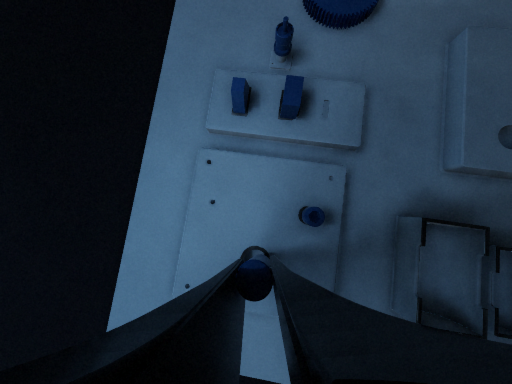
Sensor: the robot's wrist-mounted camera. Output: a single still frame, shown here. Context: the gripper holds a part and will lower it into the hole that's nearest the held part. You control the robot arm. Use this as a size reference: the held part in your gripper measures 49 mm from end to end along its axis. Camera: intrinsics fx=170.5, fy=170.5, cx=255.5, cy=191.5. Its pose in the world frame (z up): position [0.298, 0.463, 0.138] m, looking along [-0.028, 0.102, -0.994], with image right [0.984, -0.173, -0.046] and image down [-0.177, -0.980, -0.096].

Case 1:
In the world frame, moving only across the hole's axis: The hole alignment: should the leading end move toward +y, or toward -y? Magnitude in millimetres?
2.7 mm +y
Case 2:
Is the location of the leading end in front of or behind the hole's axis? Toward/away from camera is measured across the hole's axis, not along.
behind
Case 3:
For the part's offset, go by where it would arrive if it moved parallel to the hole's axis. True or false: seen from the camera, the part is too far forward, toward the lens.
False
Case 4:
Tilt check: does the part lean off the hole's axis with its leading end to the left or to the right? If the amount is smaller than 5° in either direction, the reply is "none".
none
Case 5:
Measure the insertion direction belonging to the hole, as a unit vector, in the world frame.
[0.00, 0.00, -1.00]
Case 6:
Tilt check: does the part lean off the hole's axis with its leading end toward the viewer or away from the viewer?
away
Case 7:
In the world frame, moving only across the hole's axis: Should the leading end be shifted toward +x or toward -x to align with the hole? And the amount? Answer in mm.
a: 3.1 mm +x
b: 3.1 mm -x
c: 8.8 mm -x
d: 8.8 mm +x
b
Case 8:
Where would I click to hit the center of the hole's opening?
(255, 262)
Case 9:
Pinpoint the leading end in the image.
(260, 266)
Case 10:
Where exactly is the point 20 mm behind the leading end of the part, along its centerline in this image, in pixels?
(258, 270)
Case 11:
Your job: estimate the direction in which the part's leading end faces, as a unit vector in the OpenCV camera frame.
[0.08, 0.30, 0.95]
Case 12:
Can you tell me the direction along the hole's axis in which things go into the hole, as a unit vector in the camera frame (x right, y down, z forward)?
[0.05, 0.10, 0.99]
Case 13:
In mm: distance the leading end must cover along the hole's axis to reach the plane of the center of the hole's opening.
2.2 mm
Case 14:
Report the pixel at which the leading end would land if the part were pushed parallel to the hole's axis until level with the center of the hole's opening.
(260, 265)
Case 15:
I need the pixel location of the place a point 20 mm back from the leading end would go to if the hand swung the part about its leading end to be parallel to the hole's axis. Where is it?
(259, 278)
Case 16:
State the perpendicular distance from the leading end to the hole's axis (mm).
4.1
